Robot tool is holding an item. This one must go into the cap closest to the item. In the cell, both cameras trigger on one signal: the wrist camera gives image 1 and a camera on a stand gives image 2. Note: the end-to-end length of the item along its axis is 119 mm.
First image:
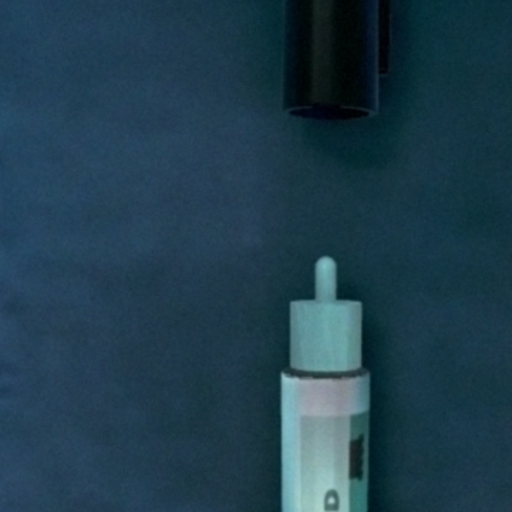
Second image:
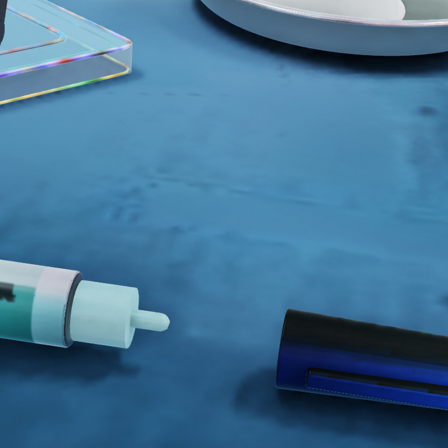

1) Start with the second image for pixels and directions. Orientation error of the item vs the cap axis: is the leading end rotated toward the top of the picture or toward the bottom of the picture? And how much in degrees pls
0°
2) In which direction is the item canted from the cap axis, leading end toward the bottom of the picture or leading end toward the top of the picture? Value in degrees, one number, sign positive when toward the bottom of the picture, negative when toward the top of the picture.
0
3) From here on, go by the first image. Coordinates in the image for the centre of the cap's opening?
[329, 113]
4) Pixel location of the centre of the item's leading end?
[326, 256]
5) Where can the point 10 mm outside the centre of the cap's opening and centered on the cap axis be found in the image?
[329, 176]
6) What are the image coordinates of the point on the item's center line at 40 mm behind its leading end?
[325, 478]
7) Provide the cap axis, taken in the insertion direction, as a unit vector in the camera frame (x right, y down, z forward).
[0.01, -0.97, -0.25]
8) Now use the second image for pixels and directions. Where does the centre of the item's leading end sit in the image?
[169, 323]
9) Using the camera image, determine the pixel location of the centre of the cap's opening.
[281, 347]
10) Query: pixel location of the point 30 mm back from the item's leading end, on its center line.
[26, 302]
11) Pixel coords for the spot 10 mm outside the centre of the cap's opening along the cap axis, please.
[233, 340]
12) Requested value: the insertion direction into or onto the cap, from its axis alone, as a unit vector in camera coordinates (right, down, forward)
[0.99, 0.14, -0.09]
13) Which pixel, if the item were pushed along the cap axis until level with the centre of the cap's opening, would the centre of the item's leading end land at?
[282, 340]
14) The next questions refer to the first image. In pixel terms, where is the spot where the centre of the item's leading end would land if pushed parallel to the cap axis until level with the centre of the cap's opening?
[327, 111]
